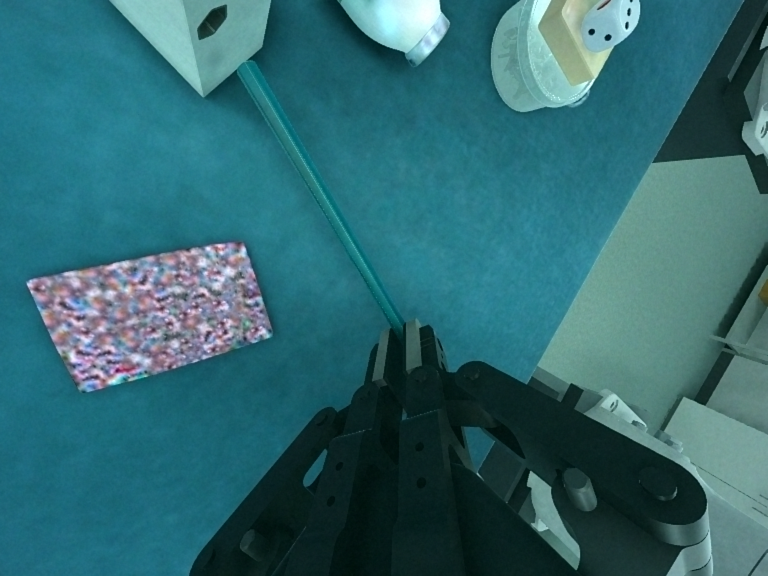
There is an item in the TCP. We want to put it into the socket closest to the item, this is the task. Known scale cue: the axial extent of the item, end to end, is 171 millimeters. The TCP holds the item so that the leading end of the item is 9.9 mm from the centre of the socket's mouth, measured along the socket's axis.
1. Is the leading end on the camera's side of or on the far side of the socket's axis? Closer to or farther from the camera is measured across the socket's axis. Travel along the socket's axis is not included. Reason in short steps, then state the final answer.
Leading end at (244, 65), socket at (212, 22)
Gap along the axis ≈ 9.9 mm
Pushed straight in, it lands at (219, 35)
Its miss has a component of 13.4 px away from the camera
Scale that way ≈ 1.38 px/mm
Offset = 13.4 / 1.38 = 9.7 mm
Answer: Far side

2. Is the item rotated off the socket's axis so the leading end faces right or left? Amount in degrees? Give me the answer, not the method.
12° right

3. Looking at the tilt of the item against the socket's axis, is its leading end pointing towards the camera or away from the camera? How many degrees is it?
7° away
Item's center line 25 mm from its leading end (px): (288, 138)
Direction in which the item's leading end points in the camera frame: [-0.46, -0.80, -0.38]
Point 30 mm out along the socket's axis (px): (290, 115)
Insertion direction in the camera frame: [-0.61, -0.63, -0.48]
